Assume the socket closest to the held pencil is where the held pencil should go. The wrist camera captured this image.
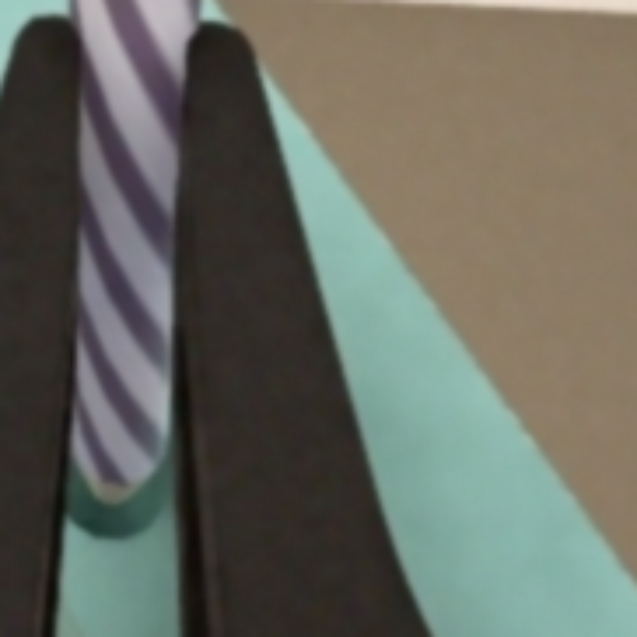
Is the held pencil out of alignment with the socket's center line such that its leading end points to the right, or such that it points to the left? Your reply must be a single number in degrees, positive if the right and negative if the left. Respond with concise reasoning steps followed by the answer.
Leading end at (112, 487)
50 mm back along its center line: (125, 130)
If it were straight, that would be at (128, 122)
The difference has a component of 2.0 px to the left
At about 16.4 px/mm, that's 2.0 / 16.4 = 0.1 mm
Its tail end leans asin(0.1 / 50) = 0° that way
=> 0

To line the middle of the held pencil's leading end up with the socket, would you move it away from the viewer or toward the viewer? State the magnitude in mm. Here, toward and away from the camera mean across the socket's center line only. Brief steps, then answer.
Leading end at (112, 487), socket at (112, 488)
Gap along the axis ≈ 4.0 mm
Pushed straight in, it lands at (111, 509)
Its miss has a component of 21.3 px toward the viewer
Scale that way ≈ 11.47 px/mm
Offset = 21.3 / 11.47 = 1.9 mm
=> away, 1.9 mm

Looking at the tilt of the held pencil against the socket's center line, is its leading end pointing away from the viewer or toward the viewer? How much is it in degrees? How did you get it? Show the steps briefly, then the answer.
Leading end at (112, 487)
50 mm back along its center line: (125, 130)
If it were straight, that would be at (128, 122)
The difference has a component of 7.3 px toward the viewer
At about 13.34 px/mm, that's 7.3 / 13.34 = 0.5 mm
Its tail end leans asin(0.5 / 50) = 1° that way, so its leading end points away from the viewer
=> away, 1 degree
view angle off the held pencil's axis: 25 degrees
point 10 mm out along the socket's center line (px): (114, 431)
